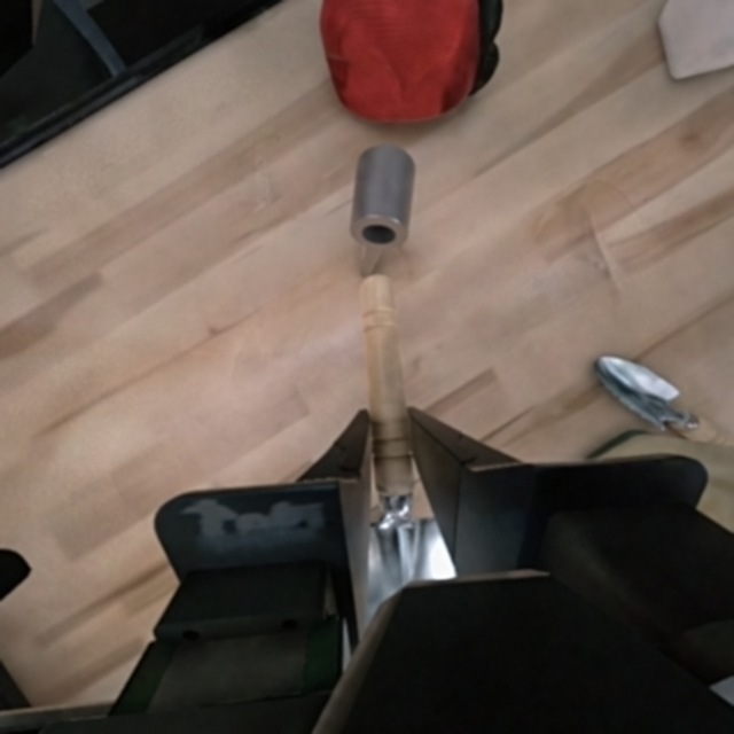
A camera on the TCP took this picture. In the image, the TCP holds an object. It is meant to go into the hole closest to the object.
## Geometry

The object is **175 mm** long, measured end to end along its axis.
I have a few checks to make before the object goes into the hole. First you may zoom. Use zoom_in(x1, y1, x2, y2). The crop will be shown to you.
zoom_in(250, 140, 490, 380)
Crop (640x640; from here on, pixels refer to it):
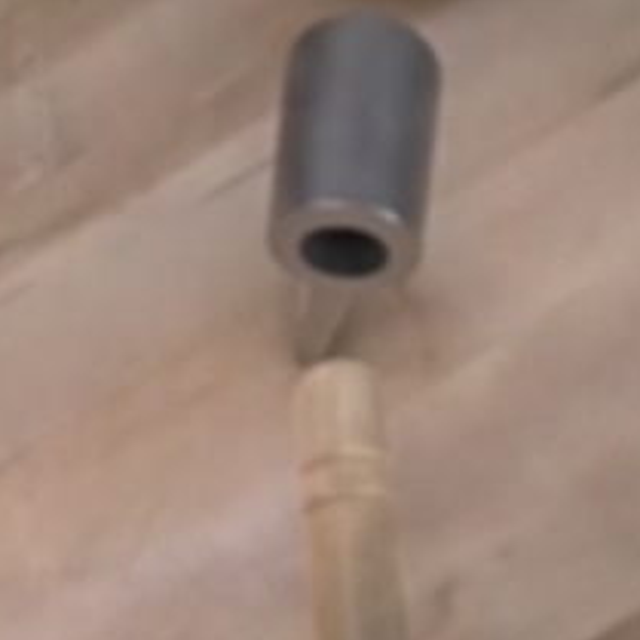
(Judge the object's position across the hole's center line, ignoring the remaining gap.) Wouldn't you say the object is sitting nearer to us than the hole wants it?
Yes
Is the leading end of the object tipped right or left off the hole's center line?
left
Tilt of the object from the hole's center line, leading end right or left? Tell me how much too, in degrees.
left, 10.1°
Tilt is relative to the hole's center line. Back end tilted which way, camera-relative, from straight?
Toward the camera.
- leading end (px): (337, 376)
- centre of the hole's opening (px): (343, 254)
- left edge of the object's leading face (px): (298, 378)
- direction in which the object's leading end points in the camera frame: [-0.07, -0.98, 0.20]
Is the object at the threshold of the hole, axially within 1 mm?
no
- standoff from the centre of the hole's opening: 24.0 mm
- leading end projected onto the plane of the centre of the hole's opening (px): (351, 248)
